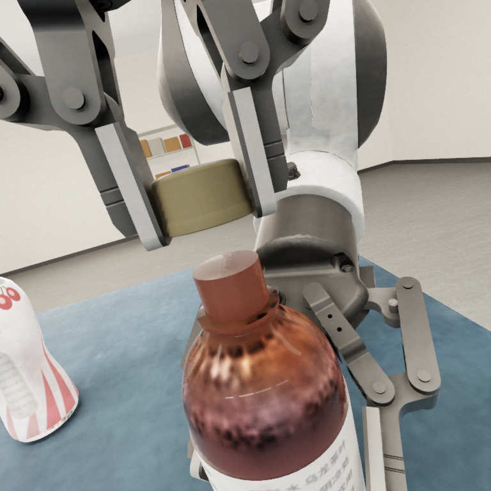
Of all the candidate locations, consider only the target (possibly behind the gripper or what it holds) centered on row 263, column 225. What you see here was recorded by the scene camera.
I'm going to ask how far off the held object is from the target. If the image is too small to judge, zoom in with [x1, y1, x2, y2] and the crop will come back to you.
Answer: [140, 130, 330, 320]
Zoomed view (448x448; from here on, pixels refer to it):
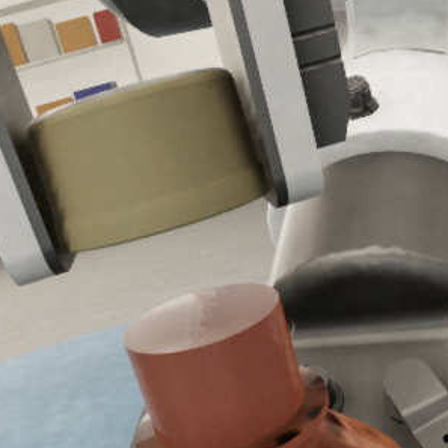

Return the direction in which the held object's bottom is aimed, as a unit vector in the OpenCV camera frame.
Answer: [0.27, 0.94, 0.20]

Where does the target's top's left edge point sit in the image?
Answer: (121, 339)

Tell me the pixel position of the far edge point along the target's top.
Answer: (193, 292)

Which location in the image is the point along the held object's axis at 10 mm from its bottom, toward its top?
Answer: (146, 151)

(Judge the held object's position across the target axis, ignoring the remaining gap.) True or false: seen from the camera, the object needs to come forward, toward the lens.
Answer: False

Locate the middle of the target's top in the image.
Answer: (200, 315)

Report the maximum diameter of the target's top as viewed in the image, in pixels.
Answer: 164

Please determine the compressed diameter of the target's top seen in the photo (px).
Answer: 54

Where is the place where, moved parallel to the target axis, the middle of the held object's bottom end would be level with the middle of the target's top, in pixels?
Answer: (198, 321)

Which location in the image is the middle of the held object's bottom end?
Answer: (167, 219)

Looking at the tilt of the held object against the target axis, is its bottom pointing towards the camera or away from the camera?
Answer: towards

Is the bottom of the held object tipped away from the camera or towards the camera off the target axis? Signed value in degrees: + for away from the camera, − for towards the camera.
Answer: -5
